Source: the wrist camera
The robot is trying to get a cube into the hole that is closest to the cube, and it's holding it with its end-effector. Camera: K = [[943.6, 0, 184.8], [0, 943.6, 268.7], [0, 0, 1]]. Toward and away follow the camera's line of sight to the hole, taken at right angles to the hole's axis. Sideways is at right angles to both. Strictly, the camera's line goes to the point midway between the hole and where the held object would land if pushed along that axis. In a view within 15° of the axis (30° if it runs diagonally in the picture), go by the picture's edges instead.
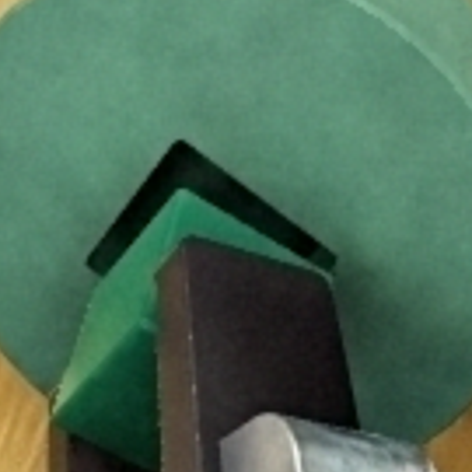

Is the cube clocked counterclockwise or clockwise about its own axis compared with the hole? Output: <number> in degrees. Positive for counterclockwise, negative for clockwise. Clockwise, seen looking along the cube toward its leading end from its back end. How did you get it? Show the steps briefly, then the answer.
Across its leading end, its midline runs from (134, 238) to (282, 322)
Matched to the hole, that would run from (134, 238) to (283, 322)
So it's rolled about 1° clockwise
=> -1
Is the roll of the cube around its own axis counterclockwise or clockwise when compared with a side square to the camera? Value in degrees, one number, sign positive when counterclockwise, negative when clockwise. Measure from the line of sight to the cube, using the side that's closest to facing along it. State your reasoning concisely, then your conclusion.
Across its leading end, its midline runs from (134, 238) to (282, 322)
Square to the camera, that would run from (124, 262) to (297, 300)
So it's rolled about 24° clockwise
=> -24
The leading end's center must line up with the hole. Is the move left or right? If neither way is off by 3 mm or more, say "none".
none
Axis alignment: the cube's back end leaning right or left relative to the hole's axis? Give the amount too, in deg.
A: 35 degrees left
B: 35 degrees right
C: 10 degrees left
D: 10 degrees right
D
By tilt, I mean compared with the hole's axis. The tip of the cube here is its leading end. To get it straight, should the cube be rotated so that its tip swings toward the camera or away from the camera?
Away from the camera
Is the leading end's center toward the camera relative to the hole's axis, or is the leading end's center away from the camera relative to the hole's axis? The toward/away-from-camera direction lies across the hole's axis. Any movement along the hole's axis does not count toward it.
Toward
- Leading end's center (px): (210, 281)
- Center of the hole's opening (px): (205, 261)
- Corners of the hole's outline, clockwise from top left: (179, 135), (340, 258), (228, 370), (83, 263)
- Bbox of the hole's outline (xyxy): [83, 135, 340, 370]
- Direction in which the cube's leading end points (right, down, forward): [0.17, -0.68, 0.71]
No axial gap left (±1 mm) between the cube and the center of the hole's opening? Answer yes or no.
No
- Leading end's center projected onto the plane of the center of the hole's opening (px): (224, 254)
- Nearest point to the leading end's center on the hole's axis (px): (191, 288)
